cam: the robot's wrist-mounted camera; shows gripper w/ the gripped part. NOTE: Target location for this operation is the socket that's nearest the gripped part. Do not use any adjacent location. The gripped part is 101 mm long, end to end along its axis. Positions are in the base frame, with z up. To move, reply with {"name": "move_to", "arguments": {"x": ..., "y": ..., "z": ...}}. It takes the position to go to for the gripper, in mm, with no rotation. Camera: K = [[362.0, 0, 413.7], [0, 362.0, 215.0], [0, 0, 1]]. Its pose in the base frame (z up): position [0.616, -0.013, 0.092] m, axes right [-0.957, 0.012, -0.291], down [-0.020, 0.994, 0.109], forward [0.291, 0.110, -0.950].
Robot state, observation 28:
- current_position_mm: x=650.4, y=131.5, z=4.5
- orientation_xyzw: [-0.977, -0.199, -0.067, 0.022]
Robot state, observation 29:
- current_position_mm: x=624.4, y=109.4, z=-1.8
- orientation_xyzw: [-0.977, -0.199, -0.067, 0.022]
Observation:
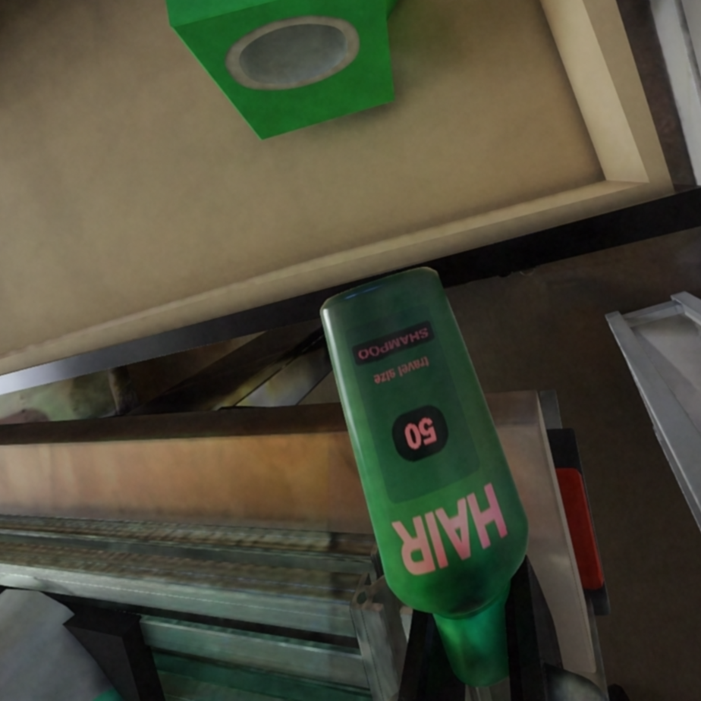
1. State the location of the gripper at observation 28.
x=650.4, y=131.5, z=4.5

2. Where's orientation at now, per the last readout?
[-0.977, -0.199, -0.067, 0.022]

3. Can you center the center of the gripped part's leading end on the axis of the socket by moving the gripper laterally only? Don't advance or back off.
{"name": "move_to", "arguments": {"x": 628.3, "y": 110.8, "z": -0.2}}
